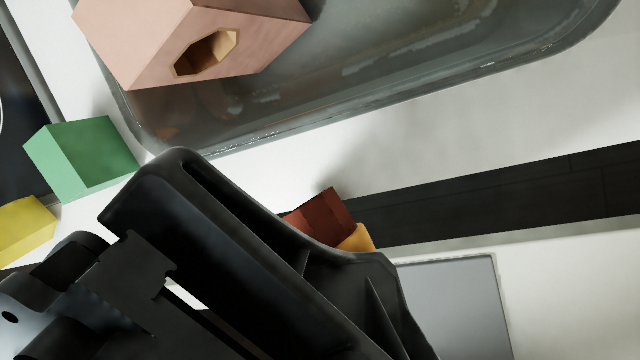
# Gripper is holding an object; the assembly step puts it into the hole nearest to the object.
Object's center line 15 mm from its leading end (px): (321, 228)
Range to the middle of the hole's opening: 16.6 cm
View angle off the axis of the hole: 68.8 deg
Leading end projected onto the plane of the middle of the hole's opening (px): (203, 56)
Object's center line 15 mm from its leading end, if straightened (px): (321, 227)

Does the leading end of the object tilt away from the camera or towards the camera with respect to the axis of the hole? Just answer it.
Away

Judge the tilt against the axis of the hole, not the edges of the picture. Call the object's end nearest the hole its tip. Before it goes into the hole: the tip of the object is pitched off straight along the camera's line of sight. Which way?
Away from the lens
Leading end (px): (303, 202)

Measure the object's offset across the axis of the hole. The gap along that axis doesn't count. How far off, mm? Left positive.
2 mm
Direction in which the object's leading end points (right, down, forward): [-0.56, -0.83, 0.02]
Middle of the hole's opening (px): (206, 54)
